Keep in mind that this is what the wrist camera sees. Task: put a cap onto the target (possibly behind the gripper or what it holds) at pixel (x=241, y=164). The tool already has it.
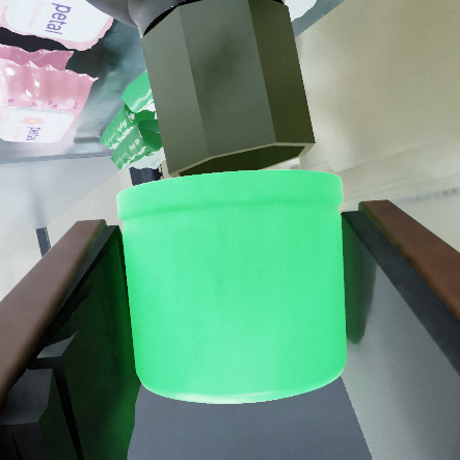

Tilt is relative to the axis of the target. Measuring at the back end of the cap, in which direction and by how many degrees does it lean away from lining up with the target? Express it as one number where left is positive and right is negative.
+7.7°

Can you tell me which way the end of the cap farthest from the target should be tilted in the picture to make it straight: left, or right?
Right

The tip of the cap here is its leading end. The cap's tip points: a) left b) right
b

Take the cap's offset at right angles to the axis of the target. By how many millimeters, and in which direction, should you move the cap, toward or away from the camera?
12.4 mm away from the camera

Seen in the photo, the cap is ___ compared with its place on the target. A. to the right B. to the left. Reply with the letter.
B
